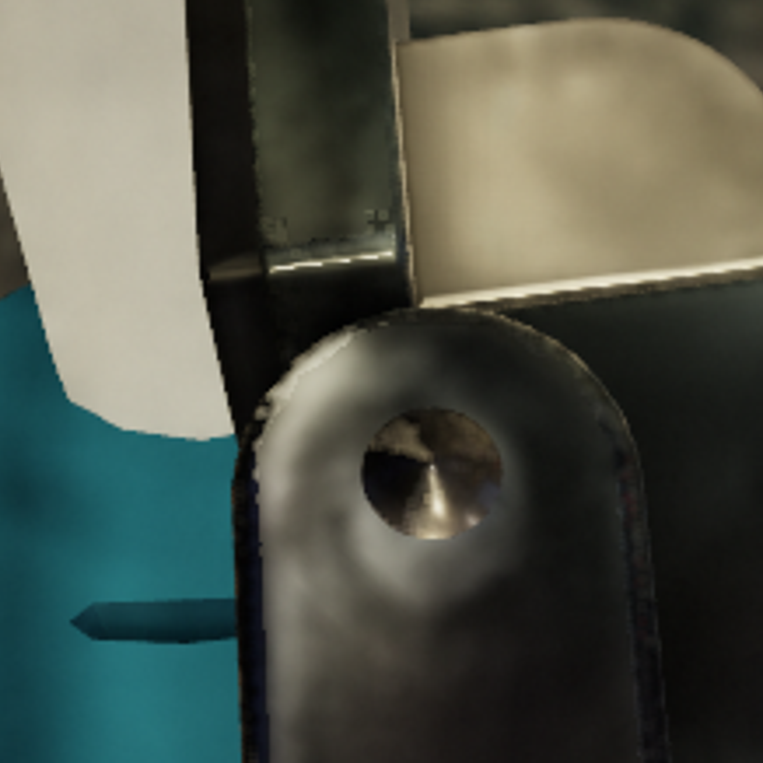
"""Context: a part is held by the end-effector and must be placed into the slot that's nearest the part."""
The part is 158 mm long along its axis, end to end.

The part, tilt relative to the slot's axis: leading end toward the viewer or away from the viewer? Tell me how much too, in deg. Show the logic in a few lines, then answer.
If it were straight, the part would be seen about 23° from end-on
It's seen about 18° from end-on
Its rear end leans 23 - 18 = 5° toward the viewer, so its leading end points away from the viewer
Final answer: Away, 5°
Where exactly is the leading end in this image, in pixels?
[204, 425]
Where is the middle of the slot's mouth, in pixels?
[189, 621]
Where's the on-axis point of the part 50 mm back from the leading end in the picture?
[71, 57]
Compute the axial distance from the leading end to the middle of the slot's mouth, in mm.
27.7 mm
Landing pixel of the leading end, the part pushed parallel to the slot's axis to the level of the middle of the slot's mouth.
[265, 609]
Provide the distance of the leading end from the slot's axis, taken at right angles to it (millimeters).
4.4 mm
